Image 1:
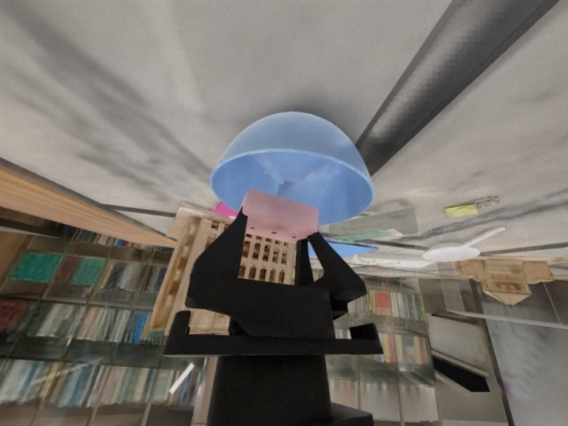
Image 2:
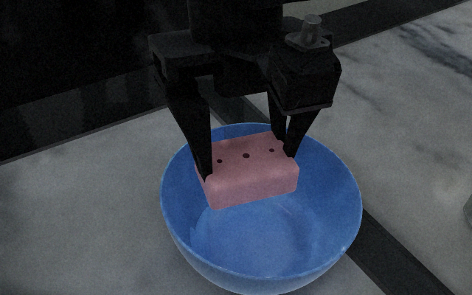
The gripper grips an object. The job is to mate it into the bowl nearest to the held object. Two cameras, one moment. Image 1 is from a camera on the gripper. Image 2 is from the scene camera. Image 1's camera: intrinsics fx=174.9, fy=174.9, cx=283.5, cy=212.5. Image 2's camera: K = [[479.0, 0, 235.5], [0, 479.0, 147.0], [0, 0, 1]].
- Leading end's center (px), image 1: (277, 207)
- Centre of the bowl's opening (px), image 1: (289, 202)
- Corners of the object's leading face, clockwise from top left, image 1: (249, 186), (318, 207), (296, 222), (240, 207)
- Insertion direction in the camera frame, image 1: [0.10, -0.93, 0.36]
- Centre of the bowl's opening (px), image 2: (261, 189)
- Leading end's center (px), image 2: (244, 180)
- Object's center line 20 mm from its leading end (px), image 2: (245, 160)
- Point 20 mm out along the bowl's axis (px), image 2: (264, 170)
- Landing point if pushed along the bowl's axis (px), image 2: (243, 189)
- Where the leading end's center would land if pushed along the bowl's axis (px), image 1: (278, 198)
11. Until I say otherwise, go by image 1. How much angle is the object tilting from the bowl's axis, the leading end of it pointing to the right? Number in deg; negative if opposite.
-0.2
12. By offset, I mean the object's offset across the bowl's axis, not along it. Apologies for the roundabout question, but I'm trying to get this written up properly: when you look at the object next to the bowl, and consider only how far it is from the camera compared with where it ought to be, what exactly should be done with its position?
Move it farther from the camera
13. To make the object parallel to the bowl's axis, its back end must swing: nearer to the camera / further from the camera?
Further
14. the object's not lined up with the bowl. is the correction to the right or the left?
to the right
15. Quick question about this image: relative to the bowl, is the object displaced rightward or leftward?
It's displaced leftward.
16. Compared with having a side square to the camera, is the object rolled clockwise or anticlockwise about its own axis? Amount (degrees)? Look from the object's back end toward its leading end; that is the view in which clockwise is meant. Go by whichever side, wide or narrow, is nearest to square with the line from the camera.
Clockwise, 17.4°
